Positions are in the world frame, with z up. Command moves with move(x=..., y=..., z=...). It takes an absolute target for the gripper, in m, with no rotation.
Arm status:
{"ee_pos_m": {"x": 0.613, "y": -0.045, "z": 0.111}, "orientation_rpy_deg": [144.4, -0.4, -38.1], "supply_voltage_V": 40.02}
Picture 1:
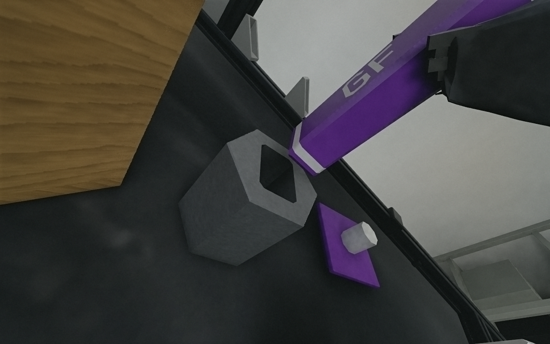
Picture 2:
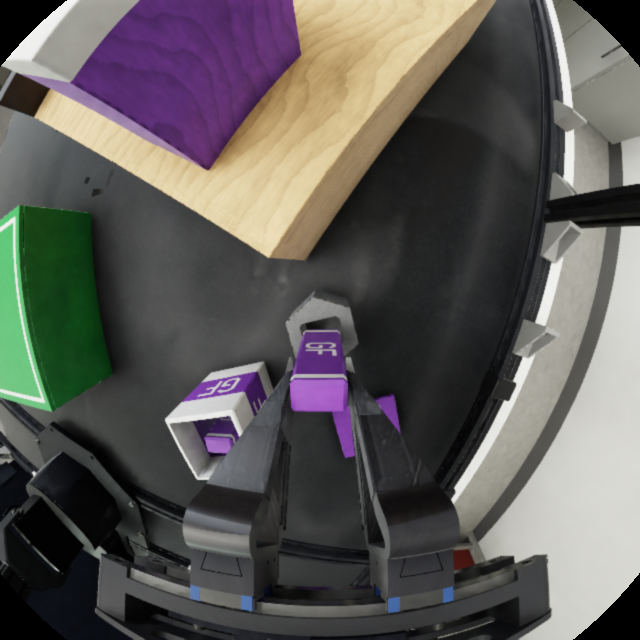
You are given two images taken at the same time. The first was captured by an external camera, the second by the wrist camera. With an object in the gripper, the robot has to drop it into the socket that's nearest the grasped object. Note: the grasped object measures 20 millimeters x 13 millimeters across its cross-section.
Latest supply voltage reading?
40.02 V
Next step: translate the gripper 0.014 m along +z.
move(x=0.613, y=-0.045, z=0.125)
